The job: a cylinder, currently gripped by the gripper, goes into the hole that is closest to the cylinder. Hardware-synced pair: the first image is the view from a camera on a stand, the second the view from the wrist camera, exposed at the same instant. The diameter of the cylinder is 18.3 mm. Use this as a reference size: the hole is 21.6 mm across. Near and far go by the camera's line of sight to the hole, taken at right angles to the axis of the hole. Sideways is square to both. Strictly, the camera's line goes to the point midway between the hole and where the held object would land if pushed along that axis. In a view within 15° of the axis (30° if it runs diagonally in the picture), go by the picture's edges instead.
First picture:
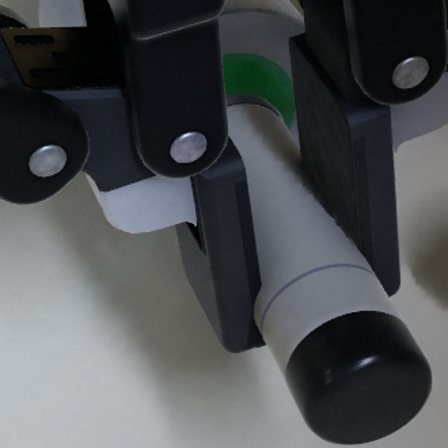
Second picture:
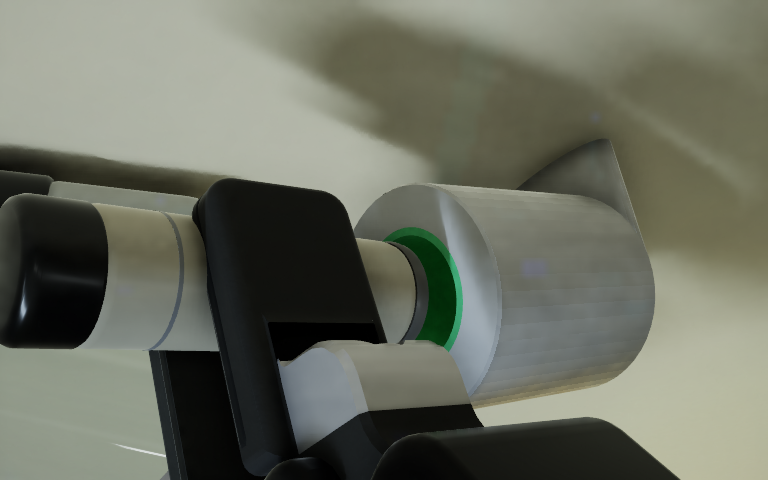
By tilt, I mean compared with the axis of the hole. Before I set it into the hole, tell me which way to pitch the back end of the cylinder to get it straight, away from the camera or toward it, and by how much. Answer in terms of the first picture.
Toward the camera by 4°

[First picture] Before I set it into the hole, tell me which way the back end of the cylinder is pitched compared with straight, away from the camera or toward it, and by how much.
Away from the camera by 4°

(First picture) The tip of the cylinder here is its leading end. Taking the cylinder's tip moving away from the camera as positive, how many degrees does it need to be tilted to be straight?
4°

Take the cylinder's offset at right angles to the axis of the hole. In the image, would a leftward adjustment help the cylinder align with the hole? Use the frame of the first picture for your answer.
No

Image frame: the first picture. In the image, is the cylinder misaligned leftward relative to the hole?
Yes

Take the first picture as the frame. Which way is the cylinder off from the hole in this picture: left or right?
left

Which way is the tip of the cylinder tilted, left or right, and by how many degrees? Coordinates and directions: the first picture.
Right, 3 degrees

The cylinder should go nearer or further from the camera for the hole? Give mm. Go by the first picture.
Further, 1 mm.
